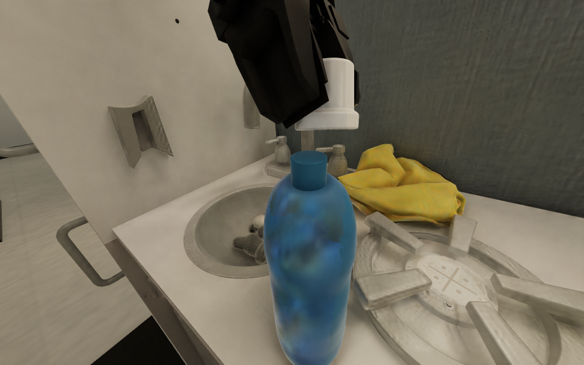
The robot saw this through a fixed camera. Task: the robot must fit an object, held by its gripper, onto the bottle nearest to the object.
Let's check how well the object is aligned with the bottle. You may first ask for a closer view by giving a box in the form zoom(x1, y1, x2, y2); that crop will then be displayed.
zoom(260, 50, 410, 200)
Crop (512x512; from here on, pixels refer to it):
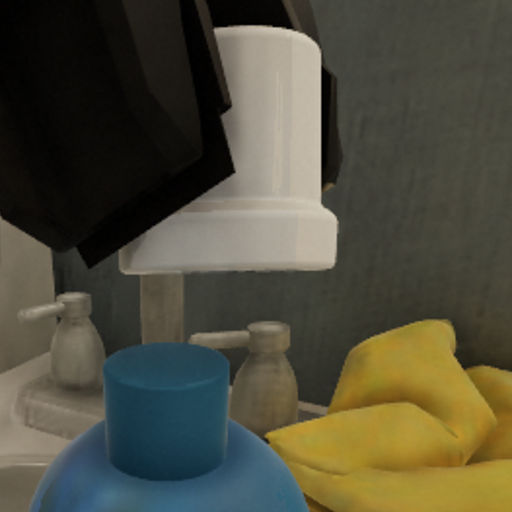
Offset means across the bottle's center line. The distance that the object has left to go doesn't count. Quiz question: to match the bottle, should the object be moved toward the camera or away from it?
Toward it
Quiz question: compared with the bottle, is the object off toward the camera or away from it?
Away from it
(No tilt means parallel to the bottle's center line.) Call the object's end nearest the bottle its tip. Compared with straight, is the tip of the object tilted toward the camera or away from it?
The tip is tilted 14° toward the camera.
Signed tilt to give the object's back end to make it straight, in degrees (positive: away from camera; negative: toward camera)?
-14°
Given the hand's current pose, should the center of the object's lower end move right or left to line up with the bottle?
Left
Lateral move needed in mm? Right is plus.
-7 mm
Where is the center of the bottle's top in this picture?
[165, 361]
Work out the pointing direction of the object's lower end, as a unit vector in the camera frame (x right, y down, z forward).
[0.02, 0.97, 0.25]
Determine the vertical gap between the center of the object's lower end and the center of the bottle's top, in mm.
9
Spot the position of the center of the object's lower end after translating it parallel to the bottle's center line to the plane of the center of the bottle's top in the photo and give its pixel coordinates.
[221, 344]
